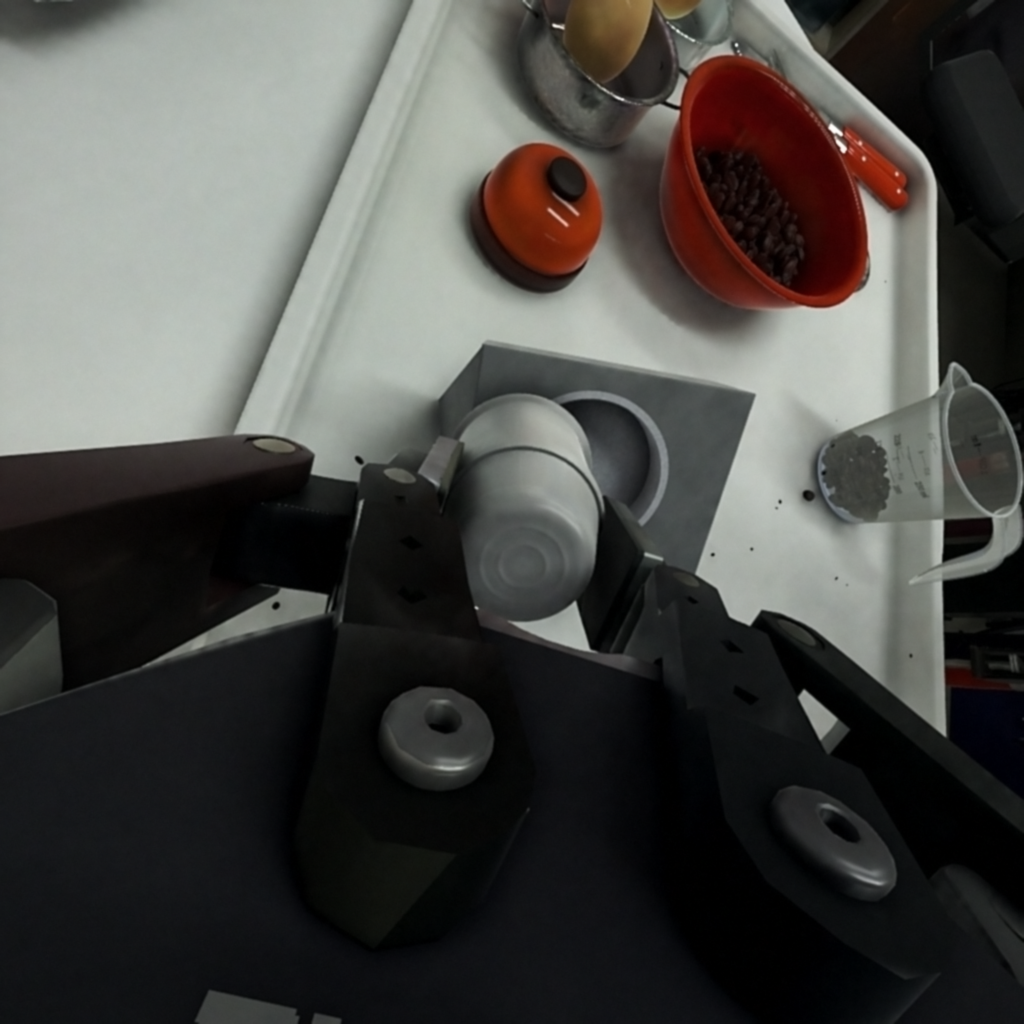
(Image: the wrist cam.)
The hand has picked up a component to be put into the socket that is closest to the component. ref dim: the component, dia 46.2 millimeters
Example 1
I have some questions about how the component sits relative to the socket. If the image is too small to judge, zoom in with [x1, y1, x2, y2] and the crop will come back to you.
[290, 250, 780, 740]
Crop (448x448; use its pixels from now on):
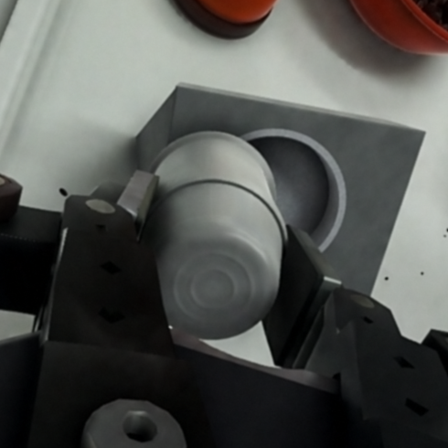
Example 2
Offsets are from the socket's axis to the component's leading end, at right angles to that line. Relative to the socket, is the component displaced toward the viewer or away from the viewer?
Toward the viewer
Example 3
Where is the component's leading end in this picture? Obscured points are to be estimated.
(209, 197)
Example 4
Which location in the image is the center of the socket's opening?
(269, 206)
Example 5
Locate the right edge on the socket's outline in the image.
(338, 186)
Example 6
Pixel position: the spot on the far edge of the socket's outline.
(285, 266)
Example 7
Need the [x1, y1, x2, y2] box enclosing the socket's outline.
[200, 136, 338, 269]
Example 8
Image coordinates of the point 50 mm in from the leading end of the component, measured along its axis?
(211, 250)
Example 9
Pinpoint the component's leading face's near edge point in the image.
(189, 133)
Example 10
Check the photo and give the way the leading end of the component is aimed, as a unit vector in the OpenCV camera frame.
[0.00, -0.36, 0.93]
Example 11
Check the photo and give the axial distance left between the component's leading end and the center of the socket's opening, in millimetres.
4.9 mm
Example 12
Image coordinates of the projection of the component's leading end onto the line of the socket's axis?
(271, 209)
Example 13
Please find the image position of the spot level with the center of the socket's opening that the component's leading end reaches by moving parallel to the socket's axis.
(209, 193)
